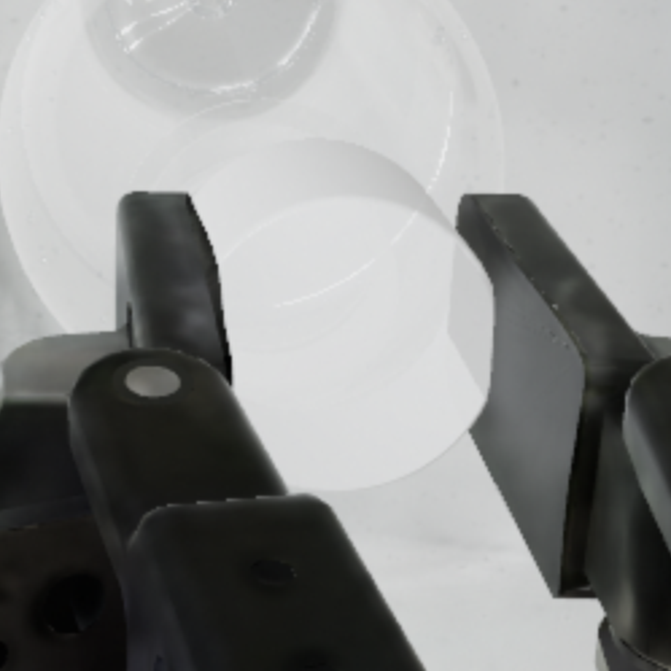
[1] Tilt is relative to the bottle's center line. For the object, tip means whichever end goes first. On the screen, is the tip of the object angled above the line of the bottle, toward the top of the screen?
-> Yes

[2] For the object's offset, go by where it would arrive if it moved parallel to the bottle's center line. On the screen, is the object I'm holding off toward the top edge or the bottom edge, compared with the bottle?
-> top

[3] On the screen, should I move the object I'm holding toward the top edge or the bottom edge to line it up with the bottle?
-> bottom

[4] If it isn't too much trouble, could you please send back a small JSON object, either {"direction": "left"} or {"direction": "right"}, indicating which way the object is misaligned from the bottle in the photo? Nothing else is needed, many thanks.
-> {"direction": "right"}

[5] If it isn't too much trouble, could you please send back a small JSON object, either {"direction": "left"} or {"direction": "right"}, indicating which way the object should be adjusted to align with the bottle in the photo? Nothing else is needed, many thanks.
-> {"direction": "left"}

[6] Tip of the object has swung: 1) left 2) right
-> 1

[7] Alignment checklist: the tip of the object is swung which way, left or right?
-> left

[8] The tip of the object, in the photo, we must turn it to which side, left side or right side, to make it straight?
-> right
